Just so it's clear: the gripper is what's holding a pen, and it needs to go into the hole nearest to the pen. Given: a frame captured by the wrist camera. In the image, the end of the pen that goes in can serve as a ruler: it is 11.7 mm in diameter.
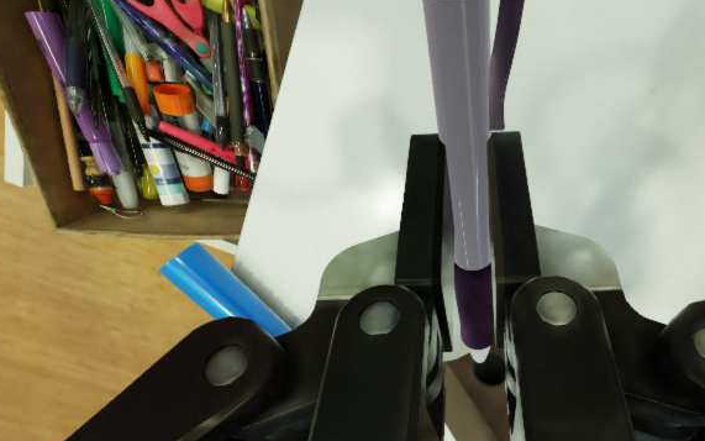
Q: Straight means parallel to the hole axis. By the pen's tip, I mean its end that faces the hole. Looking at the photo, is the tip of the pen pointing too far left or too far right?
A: It's pointing too far right.
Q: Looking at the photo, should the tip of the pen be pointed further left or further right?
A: It should be pointed further left.
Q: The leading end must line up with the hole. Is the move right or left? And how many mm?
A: right, 5 mm
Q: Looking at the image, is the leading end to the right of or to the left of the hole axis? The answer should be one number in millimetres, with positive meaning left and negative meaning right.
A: 5
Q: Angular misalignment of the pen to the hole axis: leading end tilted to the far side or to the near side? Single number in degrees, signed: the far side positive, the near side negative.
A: 4
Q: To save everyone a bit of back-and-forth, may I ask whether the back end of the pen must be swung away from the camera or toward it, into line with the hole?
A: Away
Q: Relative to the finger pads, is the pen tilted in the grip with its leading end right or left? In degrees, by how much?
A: 0°
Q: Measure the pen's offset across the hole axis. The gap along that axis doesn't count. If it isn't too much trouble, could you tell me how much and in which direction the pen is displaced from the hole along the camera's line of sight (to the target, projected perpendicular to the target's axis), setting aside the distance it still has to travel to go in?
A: 2 mm away from the camera
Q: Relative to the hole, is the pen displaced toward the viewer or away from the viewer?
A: Away from the viewer
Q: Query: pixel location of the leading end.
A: (479, 358)
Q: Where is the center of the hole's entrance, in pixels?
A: (491, 369)
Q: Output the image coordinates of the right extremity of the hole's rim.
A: (508, 374)
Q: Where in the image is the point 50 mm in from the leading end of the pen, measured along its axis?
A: (473, 264)
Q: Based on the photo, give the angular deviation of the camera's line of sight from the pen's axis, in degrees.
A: 29°
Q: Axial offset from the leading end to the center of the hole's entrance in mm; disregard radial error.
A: 3 mm
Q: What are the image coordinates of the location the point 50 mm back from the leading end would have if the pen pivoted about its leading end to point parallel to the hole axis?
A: (504, 262)
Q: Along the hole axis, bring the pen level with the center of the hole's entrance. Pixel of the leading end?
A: (478, 361)
